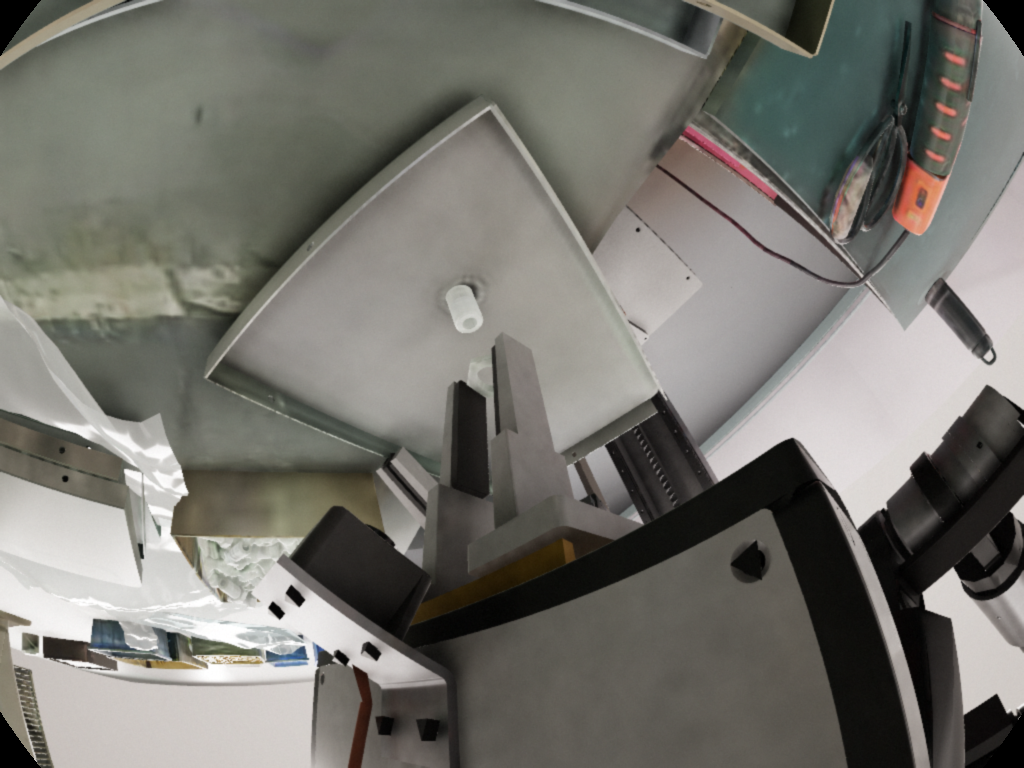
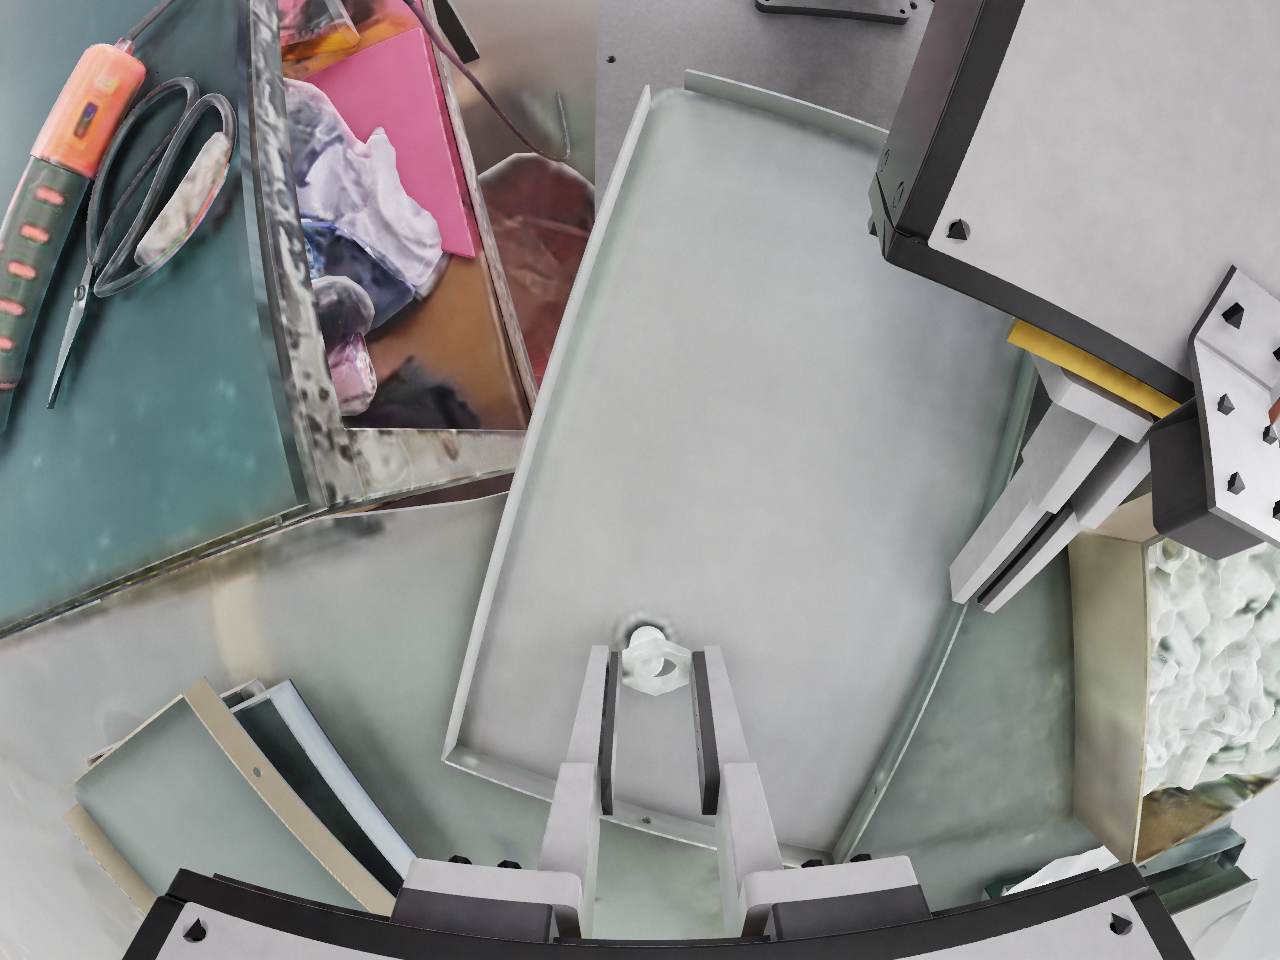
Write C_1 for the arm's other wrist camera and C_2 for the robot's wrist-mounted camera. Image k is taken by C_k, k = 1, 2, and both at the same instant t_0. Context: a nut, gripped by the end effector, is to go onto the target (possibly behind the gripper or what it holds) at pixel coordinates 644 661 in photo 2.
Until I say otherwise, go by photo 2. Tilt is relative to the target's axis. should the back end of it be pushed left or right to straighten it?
left

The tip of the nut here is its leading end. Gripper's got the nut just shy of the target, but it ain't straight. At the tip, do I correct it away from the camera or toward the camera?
Away

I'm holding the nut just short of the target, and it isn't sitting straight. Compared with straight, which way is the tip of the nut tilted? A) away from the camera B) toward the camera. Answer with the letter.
B

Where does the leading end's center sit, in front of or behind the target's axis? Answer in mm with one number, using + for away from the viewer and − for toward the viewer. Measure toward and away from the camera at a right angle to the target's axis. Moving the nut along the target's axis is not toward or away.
-8

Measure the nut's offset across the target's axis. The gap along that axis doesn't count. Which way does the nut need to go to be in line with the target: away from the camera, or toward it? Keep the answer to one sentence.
It needs to go away from the camera.
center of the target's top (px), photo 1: [469, 323]
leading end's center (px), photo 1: [492, 373]
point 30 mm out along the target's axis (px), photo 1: [492, 383]
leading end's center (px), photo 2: [655, 662]
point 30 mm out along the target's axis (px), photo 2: [636, 704]
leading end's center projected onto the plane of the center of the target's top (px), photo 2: [658, 638]
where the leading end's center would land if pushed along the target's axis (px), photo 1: [478, 336]
